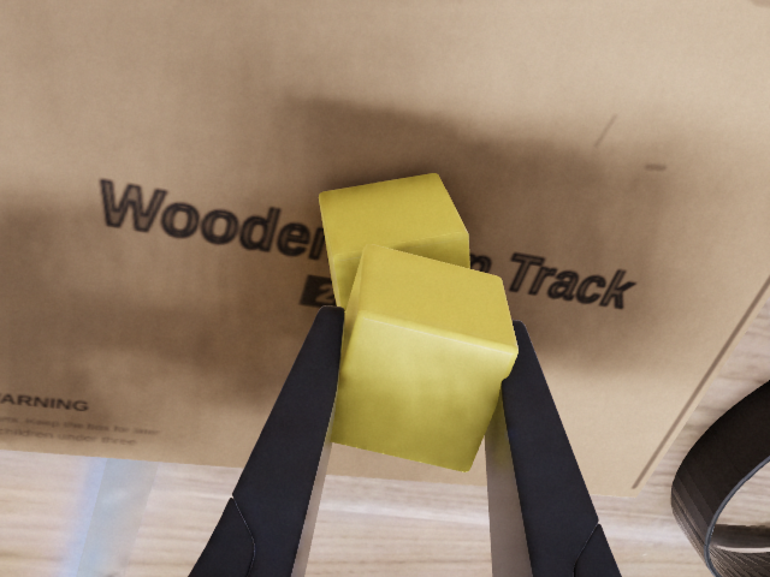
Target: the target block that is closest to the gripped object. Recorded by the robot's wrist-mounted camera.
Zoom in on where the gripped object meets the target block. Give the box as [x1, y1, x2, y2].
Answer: [280, 160, 610, 490]
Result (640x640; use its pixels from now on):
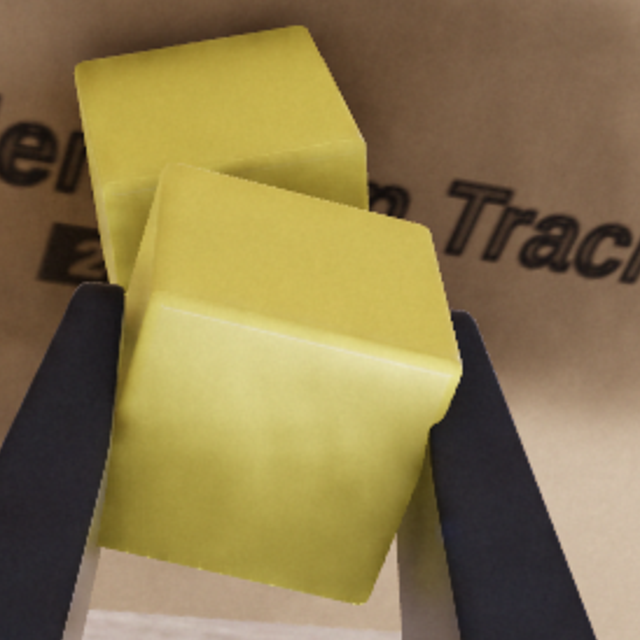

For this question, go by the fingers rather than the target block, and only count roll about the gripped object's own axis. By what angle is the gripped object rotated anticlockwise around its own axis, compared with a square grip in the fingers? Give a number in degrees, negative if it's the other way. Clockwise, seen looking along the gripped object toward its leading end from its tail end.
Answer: -11

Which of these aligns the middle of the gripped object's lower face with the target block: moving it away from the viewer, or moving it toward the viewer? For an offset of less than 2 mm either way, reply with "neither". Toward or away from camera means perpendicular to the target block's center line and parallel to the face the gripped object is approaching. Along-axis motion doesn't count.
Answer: neither
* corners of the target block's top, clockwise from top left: [101, 187], [369, 140], [376, 348], [133, 394]
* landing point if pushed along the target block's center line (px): [248, 268]
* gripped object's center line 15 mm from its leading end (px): [263, 391]
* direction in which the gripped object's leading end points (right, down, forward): [0.02, -0.46, 0.89]

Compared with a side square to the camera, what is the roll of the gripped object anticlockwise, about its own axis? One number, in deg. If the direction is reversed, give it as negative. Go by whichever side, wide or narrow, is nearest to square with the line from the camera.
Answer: -18
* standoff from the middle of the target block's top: 0.0063 m
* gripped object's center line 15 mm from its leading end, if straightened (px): [297, 408]
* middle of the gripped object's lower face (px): [261, 306]

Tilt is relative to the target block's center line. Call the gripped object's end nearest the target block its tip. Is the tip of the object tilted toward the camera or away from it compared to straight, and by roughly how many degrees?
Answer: Away from the camera, 11°

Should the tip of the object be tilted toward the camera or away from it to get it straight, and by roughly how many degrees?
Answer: Toward the camera, 11°
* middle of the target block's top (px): [246, 272]

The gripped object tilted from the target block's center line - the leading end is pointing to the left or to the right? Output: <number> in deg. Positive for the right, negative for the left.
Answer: 9
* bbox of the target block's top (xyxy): [101, 140, 376, 394]

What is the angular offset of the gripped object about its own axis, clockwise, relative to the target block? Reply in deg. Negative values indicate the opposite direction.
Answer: 21

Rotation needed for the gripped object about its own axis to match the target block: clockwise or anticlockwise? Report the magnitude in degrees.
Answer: 21° anticlockwise
